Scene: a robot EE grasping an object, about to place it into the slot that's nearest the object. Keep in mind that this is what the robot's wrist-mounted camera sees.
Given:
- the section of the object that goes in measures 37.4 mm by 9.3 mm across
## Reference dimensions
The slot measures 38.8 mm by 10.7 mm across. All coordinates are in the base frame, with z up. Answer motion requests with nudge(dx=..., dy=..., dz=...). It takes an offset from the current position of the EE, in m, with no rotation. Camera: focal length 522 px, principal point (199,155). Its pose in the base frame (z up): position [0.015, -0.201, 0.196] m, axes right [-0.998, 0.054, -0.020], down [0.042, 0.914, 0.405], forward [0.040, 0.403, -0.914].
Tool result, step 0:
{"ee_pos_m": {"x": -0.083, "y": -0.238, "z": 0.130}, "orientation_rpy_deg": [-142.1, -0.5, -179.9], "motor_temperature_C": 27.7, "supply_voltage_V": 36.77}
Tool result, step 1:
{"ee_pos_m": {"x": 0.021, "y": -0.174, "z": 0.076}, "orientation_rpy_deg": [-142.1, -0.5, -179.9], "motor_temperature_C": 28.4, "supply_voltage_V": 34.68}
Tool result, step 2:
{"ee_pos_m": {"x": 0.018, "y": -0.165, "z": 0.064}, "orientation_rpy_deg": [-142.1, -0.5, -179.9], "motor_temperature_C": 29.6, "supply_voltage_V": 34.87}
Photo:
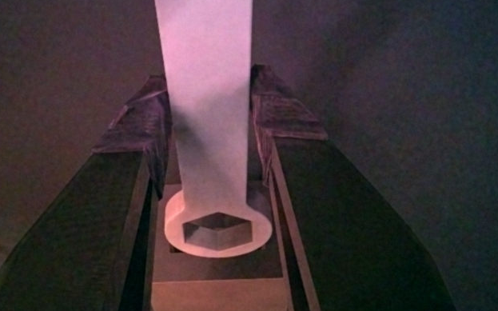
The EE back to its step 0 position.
nudge(dx=-0.101, dy=-0.073, dz=0.066)
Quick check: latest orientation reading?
[-142.1, -0.5, -179.9]
